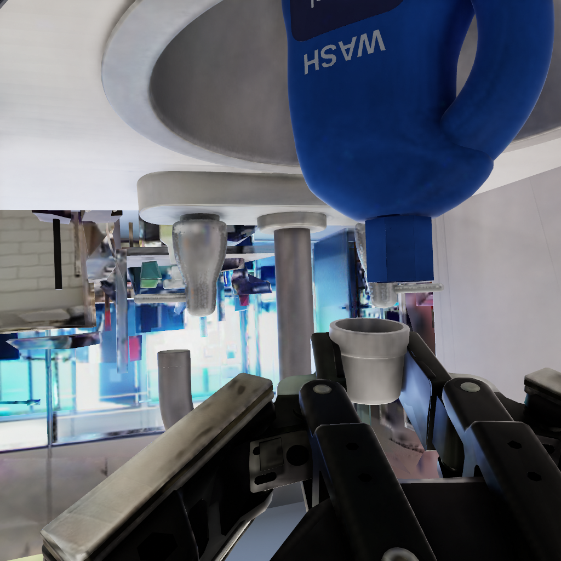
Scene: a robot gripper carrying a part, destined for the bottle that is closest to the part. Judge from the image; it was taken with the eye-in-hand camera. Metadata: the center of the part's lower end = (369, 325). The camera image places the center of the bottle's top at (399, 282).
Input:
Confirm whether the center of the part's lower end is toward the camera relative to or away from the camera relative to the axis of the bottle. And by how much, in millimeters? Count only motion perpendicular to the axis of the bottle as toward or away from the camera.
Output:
Can't tell exactly from this view: somewhere between 6.0 mm toward and 24.0 mm away. I'd look again from closer, or from another side.

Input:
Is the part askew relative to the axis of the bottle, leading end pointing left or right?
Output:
Right

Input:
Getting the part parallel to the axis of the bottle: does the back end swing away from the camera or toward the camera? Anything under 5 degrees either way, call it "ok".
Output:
Toward

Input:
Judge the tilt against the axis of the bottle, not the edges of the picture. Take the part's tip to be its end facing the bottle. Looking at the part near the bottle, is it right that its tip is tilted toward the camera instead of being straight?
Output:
Yes
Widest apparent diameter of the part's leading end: 80 px
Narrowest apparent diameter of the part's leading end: 16 px
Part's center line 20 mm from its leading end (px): (367, 385)
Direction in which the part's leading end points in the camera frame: [0.01, -0.99, -0.12]
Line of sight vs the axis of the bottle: 89 degrees

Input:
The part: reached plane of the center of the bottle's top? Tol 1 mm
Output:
No
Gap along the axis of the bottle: 13.1 mm
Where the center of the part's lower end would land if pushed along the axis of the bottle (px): (367, 284)
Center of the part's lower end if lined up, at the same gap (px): (401, 326)
